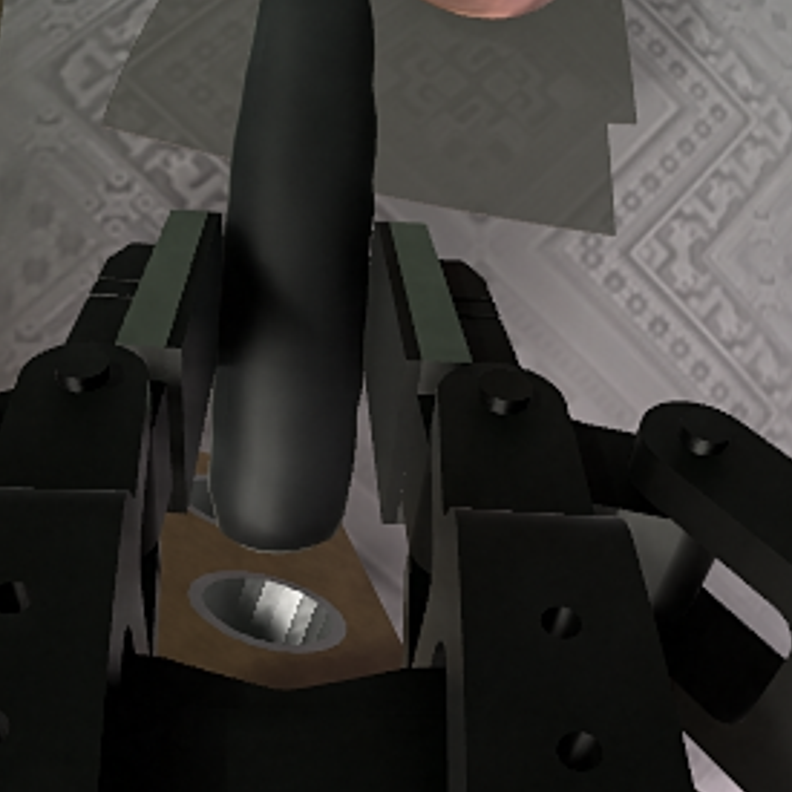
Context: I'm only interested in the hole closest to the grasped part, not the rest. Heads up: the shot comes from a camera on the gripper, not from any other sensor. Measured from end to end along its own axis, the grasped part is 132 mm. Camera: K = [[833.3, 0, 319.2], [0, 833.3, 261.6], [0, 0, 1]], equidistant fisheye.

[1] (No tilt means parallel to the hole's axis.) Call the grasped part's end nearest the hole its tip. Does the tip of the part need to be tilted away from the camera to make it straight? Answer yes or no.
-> no
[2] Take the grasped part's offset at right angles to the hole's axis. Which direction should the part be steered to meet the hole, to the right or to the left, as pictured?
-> It should be steered to the right.
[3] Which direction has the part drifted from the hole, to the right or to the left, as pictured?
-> It has drifted to the left.
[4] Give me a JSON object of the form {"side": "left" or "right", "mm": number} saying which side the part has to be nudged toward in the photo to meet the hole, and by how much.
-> {"side": "right", "mm": 2.9}
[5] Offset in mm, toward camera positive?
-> 2.6 mm
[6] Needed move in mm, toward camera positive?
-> -2.6 mm
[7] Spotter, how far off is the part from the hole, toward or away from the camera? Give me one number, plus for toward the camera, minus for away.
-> +2.6 mm
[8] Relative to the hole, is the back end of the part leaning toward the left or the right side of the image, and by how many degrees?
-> Toward the left side, 13 degrees
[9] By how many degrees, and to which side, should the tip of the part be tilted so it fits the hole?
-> 13° to the left
